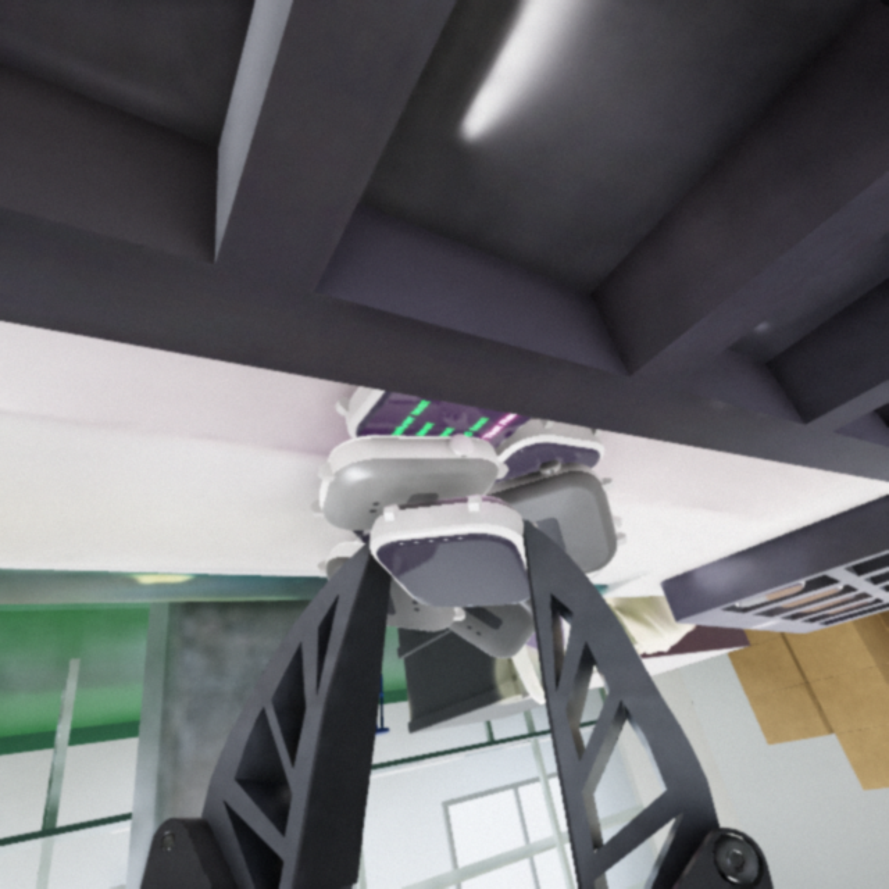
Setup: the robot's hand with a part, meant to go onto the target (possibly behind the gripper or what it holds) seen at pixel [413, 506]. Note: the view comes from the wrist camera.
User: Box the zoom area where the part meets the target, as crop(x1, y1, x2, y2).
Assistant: crop(320, 340, 680, 700)
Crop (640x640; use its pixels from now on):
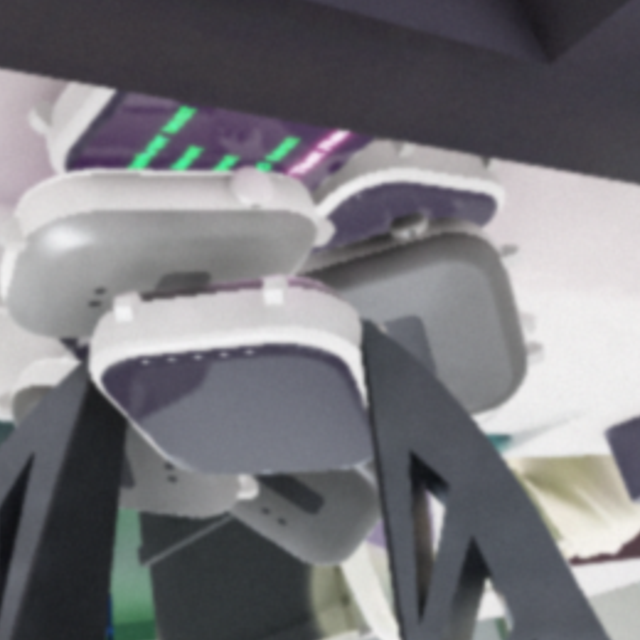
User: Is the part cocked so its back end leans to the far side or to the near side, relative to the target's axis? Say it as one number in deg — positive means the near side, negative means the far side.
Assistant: 6
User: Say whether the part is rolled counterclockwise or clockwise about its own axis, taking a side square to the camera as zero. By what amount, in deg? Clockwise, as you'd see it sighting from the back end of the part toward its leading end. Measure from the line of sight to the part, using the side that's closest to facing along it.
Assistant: 17° counterclockwise
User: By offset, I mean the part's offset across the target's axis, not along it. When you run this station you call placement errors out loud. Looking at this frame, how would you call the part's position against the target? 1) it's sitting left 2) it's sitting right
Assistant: 2
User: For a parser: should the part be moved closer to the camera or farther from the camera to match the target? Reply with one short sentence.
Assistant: It should be moved closer to the camera.
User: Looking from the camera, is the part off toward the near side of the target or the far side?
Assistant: Far side
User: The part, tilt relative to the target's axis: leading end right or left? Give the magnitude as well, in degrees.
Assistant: 14° right
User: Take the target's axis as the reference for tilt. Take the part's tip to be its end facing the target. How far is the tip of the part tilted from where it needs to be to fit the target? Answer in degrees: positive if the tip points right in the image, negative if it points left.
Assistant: +14°
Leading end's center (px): (251, 345)
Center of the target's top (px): (166, 296)
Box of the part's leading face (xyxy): [93, 260, 386, 409]
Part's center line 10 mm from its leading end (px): (249, 410)
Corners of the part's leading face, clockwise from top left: (93, 288), (333, 260), (386, 394), (190, 409)
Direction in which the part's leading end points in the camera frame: [0.05, -0.81, 0.59]
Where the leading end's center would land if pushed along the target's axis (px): (238, 288)
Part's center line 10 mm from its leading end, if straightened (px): (266, 411)
